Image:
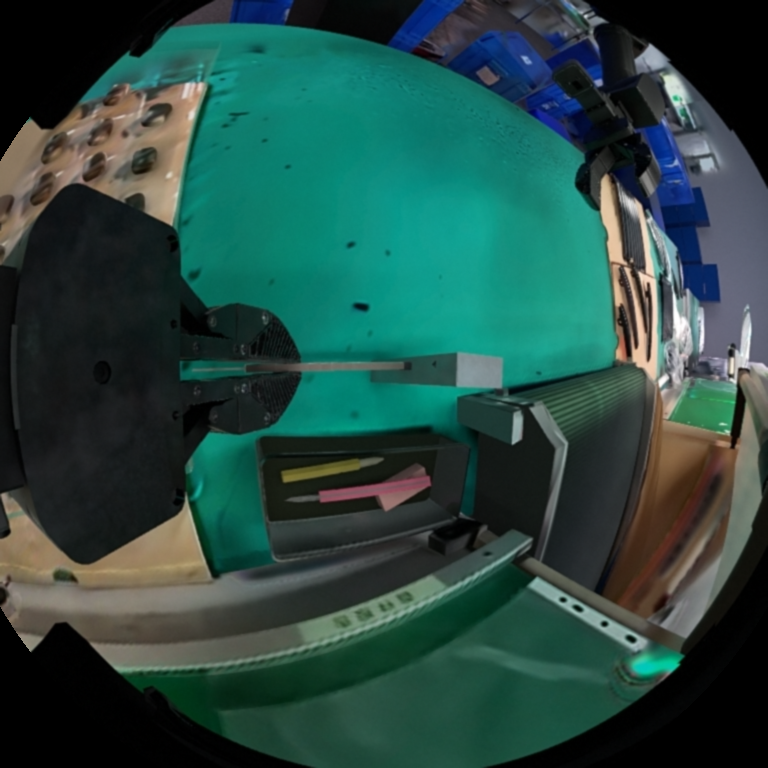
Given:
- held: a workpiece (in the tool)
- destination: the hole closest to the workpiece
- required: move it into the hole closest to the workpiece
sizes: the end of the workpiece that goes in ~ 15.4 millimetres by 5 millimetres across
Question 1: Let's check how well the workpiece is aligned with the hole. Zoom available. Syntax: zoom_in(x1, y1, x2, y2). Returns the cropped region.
zoom_in(340, 310, 440, 410)
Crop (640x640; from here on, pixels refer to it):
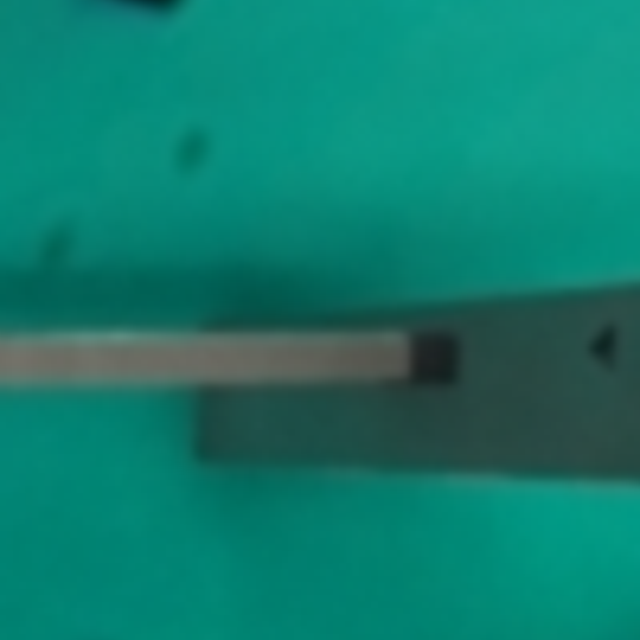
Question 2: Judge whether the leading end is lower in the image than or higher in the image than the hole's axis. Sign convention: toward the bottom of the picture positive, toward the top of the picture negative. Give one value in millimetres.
0
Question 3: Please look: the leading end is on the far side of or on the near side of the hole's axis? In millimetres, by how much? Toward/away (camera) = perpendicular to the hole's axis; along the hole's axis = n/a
3 mm to the far side
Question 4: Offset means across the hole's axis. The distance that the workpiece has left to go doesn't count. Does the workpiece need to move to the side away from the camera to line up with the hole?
No
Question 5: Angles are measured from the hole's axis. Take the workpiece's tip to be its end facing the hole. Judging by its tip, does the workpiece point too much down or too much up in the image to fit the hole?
up
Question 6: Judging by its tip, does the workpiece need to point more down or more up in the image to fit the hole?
down
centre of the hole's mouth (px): [419, 356]
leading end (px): [382, 356]
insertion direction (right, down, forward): [0.89, 0.03, 0.45]
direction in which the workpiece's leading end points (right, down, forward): [0.90, -0.03, 0.44]
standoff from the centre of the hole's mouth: 3 mm
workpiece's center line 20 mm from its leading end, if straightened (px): [227, 345]
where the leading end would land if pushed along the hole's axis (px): [407, 357]
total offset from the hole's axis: 3 mm
